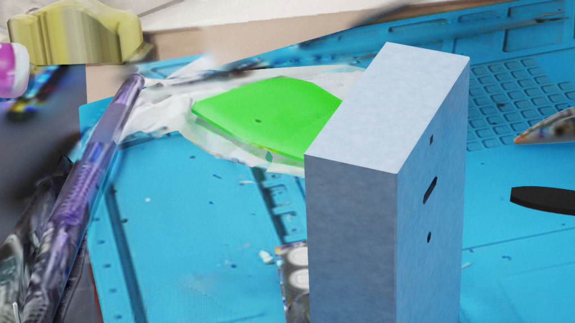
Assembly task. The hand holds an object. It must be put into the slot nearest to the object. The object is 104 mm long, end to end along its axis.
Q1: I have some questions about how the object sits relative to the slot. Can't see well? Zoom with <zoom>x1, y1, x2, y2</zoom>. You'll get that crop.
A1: <zoom>345, 60, 575, 290</zoom>
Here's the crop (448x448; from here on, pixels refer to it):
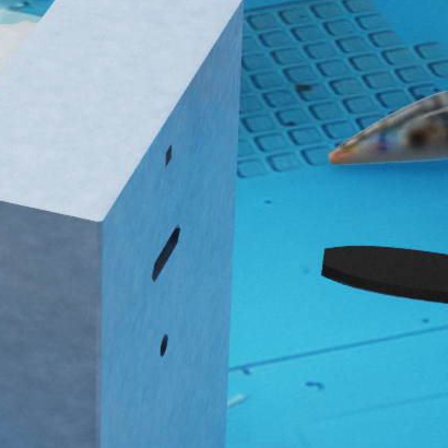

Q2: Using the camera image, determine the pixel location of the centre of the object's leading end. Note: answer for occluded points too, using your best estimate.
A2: (322, 261)

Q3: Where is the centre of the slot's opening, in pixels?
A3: (166, 252)

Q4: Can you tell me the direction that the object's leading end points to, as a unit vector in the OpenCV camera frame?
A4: [-0.98, -0.13, 0.15]

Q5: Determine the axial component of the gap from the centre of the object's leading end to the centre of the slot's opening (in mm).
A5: 24.0

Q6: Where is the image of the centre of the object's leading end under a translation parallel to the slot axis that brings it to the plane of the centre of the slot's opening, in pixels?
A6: (173, 229)

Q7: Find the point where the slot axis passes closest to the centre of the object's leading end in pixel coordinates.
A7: (315, 285)

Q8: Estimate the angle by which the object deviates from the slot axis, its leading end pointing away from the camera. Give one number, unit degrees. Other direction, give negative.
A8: -11.7

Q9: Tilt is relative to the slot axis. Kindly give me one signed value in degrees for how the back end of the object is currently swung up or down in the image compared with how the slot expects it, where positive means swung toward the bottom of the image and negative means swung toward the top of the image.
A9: -4.4°

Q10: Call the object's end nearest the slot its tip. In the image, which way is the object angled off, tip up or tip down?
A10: Tip down

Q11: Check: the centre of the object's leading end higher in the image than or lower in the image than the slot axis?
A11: higher

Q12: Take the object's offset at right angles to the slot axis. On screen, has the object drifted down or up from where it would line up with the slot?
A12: Up

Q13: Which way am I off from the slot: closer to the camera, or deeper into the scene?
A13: Deeper into the scene.

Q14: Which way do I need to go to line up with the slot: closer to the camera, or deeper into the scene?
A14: Closer to the camera.
